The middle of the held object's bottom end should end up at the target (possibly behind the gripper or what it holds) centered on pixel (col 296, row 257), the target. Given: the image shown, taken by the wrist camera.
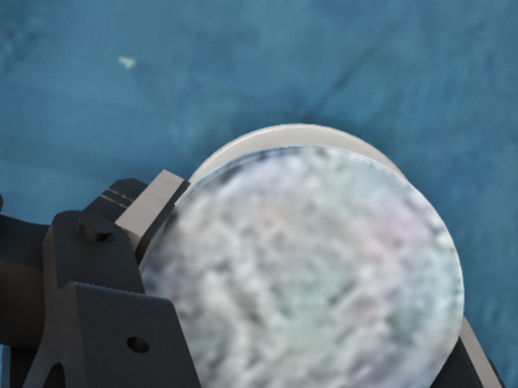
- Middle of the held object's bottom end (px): (299, 298)
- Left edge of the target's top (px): (163, 256)
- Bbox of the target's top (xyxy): [164, 123, 432, 385]
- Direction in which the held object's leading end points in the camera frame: [0.02, -0.21, 0.98]

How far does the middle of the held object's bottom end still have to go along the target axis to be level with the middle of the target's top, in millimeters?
Can't tell exactly from nearly end-on: probably 5 to 20 mm. A look from the side would help.
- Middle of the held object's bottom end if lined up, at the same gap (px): (297, 271)
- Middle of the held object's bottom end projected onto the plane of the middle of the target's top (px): (299, 283)

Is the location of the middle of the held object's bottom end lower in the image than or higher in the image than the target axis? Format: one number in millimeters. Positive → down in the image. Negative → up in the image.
6

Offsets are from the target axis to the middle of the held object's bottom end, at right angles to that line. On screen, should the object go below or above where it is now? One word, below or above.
above

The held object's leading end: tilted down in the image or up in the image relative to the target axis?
Up

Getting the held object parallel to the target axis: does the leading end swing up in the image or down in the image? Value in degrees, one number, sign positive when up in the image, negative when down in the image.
-5

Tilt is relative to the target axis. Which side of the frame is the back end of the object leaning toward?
Right

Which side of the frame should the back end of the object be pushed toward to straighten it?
Left

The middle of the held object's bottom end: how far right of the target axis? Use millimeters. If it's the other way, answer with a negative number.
1
